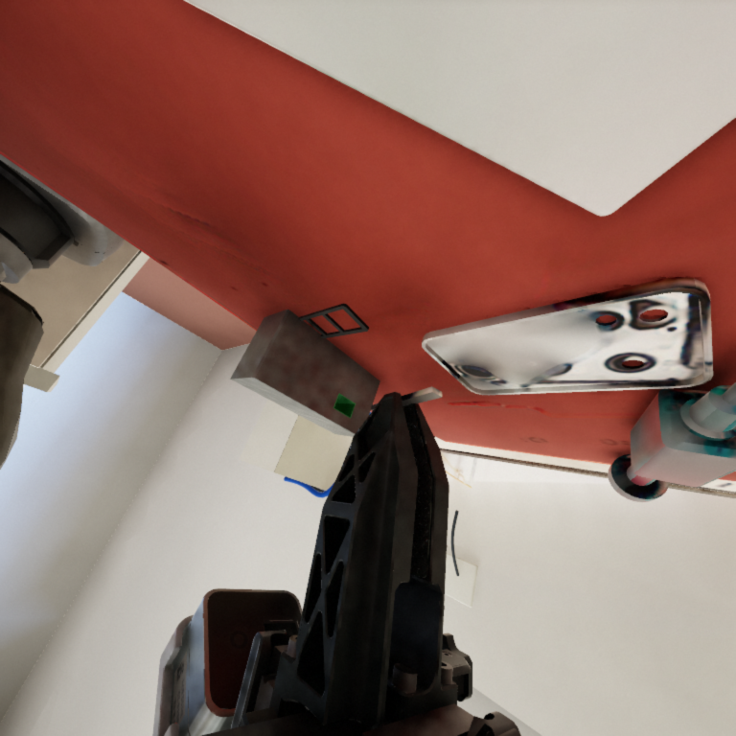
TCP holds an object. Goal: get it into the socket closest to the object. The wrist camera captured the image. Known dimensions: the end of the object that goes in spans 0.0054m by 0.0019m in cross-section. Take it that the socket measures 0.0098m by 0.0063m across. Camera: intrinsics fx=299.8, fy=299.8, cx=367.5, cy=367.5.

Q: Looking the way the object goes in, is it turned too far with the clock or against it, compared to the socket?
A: Against it
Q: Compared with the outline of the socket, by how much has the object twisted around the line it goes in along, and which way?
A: Anticlockwise, 9°.
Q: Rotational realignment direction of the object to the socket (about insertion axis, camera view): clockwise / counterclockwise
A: clockwise
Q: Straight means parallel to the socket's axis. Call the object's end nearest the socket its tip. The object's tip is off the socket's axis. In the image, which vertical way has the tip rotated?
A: Down
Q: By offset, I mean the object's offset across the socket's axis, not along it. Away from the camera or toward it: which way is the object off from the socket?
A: away
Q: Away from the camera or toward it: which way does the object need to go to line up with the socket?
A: toward
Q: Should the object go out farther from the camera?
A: No
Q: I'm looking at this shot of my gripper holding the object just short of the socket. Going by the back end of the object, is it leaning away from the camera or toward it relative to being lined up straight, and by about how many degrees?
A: Toward the camera, 3°
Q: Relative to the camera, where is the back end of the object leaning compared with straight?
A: Toward the camera
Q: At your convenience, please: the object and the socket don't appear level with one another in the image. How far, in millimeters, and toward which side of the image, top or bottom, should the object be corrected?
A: Toward the top, 1 mm
